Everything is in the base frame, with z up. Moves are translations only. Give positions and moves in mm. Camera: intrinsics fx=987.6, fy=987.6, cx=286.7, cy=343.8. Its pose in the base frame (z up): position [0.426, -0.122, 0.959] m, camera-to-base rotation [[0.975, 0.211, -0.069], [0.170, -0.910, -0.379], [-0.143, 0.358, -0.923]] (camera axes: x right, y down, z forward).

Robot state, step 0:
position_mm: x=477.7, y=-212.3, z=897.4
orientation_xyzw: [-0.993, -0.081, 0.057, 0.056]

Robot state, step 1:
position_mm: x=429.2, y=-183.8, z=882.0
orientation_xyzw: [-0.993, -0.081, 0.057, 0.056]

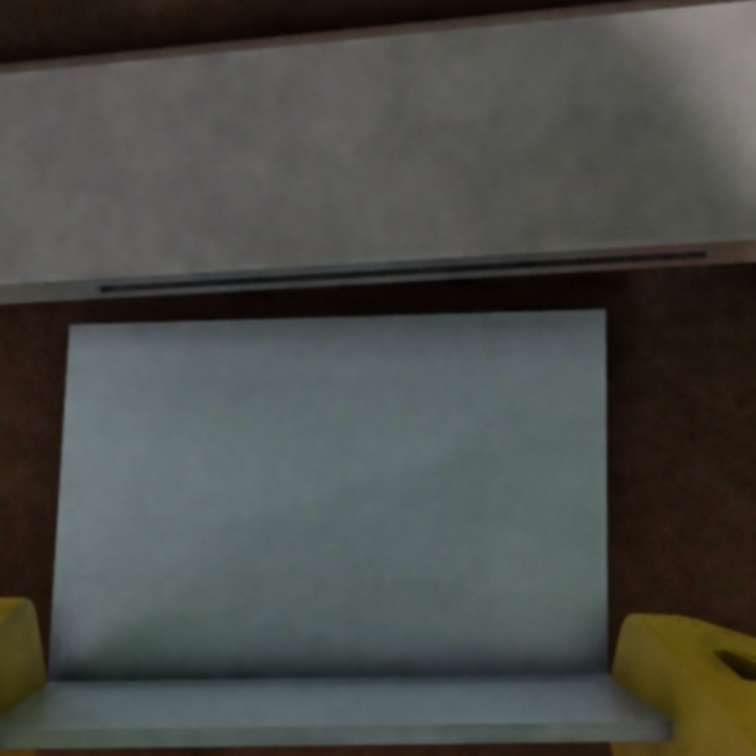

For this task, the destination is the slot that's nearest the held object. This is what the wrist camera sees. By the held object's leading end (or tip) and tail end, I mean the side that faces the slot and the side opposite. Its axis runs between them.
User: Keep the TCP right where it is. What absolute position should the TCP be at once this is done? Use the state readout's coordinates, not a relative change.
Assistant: x=429.2, y=-183.8, z=882.0
